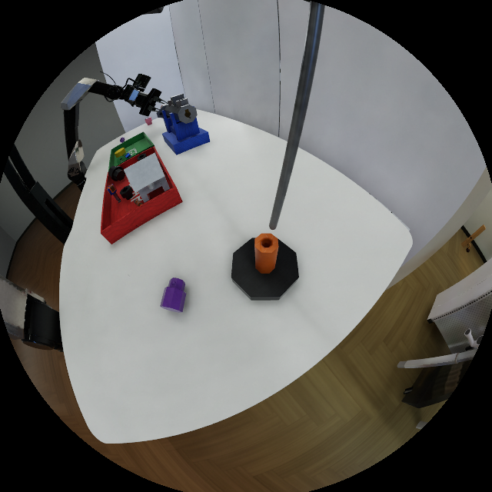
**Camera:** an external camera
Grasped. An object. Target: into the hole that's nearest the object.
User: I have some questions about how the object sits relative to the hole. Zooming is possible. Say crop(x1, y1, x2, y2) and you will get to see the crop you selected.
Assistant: crop(220, 180, 320, 280)
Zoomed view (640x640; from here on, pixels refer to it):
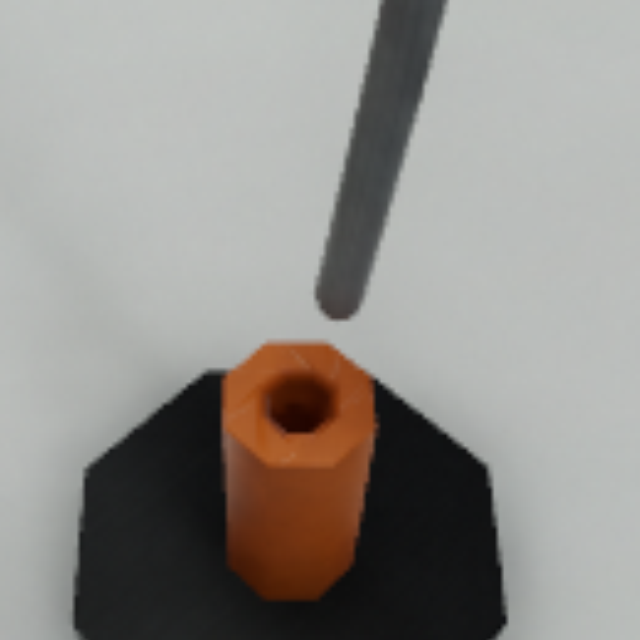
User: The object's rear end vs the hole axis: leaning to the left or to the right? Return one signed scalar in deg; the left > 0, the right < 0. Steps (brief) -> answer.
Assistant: Lower end at (336, 308)
30 mm back along its center line: (382, 129)
If it were straight, that would be at (350, 133)
The difference has a component of 32.4 px to the right
At about 9.35 px/mm, that's 32.4 / 9.35 = 3.5 mm
Its rear end leans asin(3.5 / 30) = 7° that way, so its lower end points to the left
Answer: -7
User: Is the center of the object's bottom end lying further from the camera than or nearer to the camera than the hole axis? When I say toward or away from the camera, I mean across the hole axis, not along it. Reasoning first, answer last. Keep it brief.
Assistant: Lower end at (336, 308), hole at (299, 401)
Gap along the axis ≈ 11.8 mm
Pushed straight in, it lands at (331, 363)
Its miss has a component of 40.6 px further from the camera
Scale that way ≈ 6.14 px/mm
Offset = 40.6 / 6.14 = 6.6 mm
Answer: further
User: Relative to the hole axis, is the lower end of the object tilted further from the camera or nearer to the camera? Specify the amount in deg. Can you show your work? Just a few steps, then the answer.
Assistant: Lower end at (336, 308)
30 mm back along its center line: (382, 129)
If it were straight, that would be at (350, 133)
The difference has a component of 8.2 px further from the camera
At about 6.23 px/mm, that's 8.2 / 6.23 = 1.3 mm
Its rear end leans asin(1.3 / 30) = 2° that way, so its lower end points nearer to the camera
Answer: 2° nearer
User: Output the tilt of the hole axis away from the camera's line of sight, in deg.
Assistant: 34
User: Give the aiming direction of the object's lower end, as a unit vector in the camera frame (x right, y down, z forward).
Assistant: [-0.06, 0.56, 0.82]
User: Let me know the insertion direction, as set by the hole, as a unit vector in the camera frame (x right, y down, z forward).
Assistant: [0.06, 0.54, 0.84]
